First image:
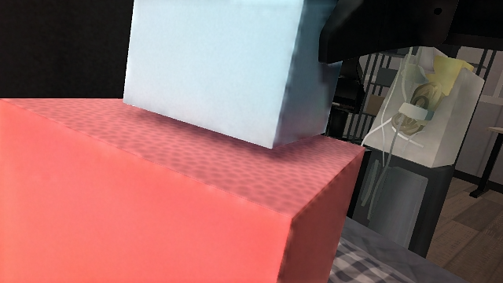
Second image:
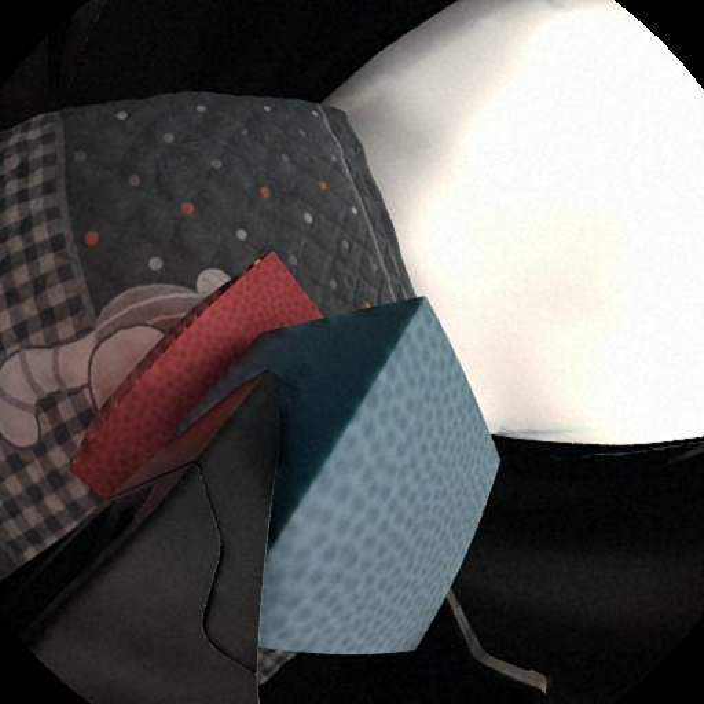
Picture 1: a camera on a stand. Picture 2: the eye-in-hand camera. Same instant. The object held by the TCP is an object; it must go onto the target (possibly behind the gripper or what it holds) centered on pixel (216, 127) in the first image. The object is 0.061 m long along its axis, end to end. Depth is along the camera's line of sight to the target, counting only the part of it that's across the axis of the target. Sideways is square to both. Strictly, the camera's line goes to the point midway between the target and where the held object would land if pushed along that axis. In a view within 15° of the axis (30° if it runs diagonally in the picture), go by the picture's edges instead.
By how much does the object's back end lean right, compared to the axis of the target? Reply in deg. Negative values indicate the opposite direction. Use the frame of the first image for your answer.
0.2
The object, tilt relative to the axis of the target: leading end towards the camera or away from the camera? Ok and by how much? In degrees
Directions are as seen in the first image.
Towards, 0.9 degrees
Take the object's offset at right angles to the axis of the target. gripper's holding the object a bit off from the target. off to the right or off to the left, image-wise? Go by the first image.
to the right
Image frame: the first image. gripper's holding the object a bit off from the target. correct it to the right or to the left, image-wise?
to the left
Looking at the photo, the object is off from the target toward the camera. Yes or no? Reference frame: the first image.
No
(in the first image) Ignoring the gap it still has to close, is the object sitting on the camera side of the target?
No
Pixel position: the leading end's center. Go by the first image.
(234, 119)
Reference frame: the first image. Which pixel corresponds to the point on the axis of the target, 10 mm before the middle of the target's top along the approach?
(220, 101)
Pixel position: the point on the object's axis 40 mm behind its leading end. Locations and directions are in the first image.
(254, 15)
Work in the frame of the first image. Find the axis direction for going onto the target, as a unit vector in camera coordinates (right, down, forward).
[-0.19, 0.95, 0.23]
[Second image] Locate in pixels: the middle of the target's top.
(279, 446)
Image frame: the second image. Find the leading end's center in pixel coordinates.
(265, 459)
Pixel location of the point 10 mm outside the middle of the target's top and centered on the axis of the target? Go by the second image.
(295, 451)
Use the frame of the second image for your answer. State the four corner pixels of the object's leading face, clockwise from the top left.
(260, 331), (356, 438), (278, 562), (138, 479)
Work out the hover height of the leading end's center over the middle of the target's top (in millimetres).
3 mm
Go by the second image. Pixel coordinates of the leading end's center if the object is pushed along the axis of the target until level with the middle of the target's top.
(261, 457)
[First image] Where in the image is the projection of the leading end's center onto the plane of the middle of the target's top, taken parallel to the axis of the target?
(233, 127)
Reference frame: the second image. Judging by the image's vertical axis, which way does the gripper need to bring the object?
Up
